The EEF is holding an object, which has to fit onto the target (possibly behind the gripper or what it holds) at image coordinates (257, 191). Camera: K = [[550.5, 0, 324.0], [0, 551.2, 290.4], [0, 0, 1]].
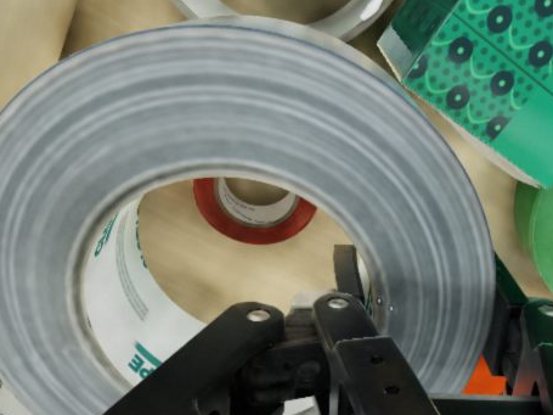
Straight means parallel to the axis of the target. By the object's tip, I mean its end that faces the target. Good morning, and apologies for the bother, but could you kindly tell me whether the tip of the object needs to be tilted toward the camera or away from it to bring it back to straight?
Toward
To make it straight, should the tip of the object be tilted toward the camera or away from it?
The tip should be tilted 5° toward the camera.
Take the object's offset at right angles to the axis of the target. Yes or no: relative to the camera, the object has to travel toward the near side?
No
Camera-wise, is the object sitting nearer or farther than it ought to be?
nearer
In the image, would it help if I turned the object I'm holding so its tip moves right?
No
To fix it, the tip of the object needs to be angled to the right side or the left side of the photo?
It needs to be angled to the left side.
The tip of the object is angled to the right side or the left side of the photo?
It is angled to the right side.
